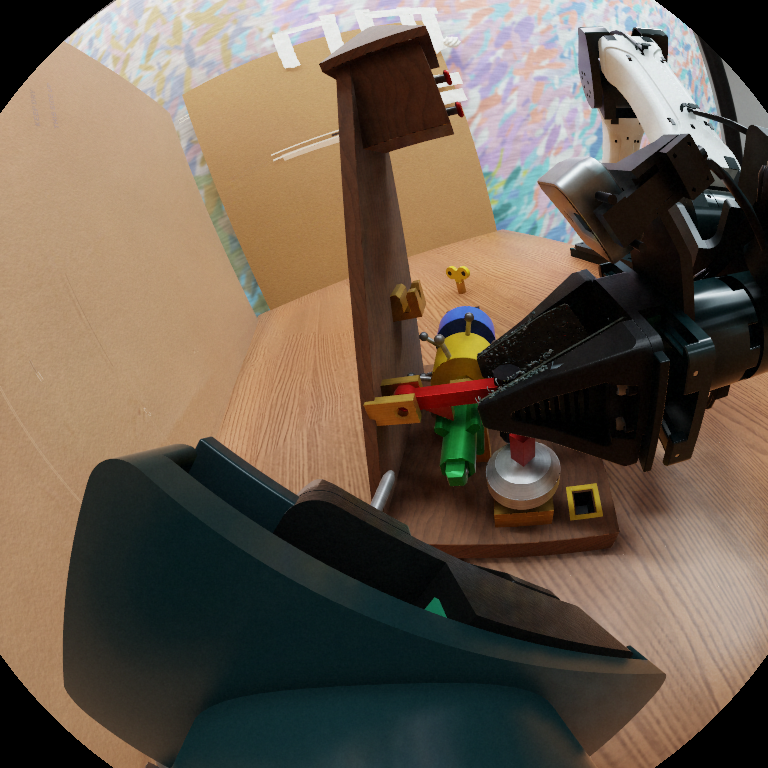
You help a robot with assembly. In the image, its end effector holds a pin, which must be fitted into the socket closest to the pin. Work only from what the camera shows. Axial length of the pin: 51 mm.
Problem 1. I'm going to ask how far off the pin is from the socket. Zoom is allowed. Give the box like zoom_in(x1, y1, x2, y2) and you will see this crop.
zoom_in(300, 360, 480, 540)
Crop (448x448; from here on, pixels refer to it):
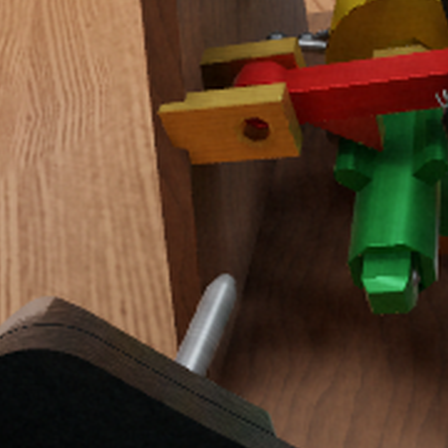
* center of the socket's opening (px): [254, 132]
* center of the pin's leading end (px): [227, 278]
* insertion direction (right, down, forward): [0.23, -0.60, 0.77]
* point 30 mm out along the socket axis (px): [224, 238]
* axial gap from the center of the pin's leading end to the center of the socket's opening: 33.3 mm
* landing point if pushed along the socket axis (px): [260, 159]
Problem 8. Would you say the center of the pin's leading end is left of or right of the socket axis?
right
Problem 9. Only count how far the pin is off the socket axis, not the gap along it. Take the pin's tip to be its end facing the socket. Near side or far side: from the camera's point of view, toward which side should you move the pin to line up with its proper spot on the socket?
Near side
